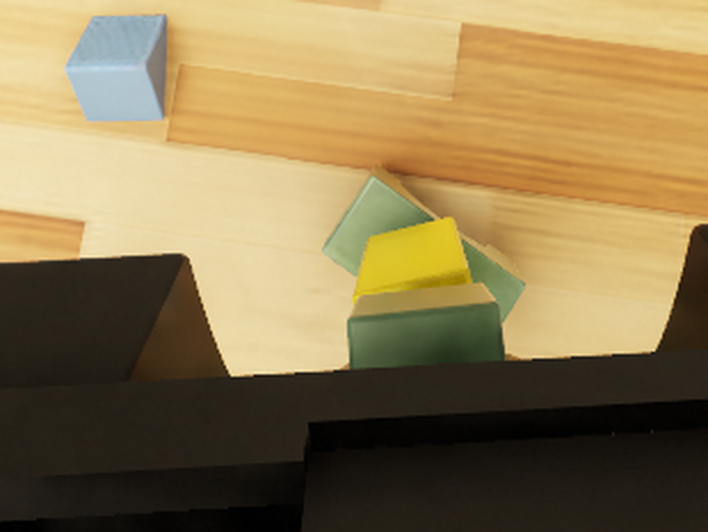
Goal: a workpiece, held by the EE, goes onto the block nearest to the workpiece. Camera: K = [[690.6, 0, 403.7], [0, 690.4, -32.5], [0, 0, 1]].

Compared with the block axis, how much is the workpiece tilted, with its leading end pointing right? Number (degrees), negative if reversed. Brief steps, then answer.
Leading end at (427,359)
10 mm back along its center line: (428,370)
If it were straight, that would be at (428,378)
The difference has a component of 0.7 px right
At about 4.81 px/mm, that's 0.7 / 4.81 = 0.1 mm
Its back end leans asin(0.1 / 10) = 1° that way, so its leading end points left
Answer: -1
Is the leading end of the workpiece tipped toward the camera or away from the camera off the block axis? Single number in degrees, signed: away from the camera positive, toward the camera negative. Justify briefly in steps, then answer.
If it were straight, the workpiece would be seen about 21° from end-on
It's seen about 12° from end-on
Its back end leans 21 - 12 = 9° toward the camera, so its leading end points away from the camera
Answer: 9
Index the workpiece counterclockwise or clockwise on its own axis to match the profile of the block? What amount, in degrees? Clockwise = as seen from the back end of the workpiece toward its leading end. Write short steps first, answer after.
Across its leading end, its midline runs from (361,366) to (492,352)
Matched to the block, that would run from (362,376) to (491,342)
So it's rolled about 8° clockwise
Answer: 8 degrees counterclockwise
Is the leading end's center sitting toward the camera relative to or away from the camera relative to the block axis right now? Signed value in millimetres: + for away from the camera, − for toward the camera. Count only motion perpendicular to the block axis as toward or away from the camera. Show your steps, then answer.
Leading end at (427,359), block at (423,344)
Gap along the axis ≈ 7.7 mm
Pushed straight on, it lands at (426,345)
Its miss has a component of 1.5 px away from the camera
Scale that way ≈ 4.6 px/mm
Offset = 1.5 / 4.6 = 0.3 mm
Answer: 0.3
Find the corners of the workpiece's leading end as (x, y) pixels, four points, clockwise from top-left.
(356,294), (484,281), (501,426), (366,441)
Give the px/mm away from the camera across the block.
4.6
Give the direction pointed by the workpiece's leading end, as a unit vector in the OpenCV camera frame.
[0.01, 0.30, 0.95]
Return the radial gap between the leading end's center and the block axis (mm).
0.8
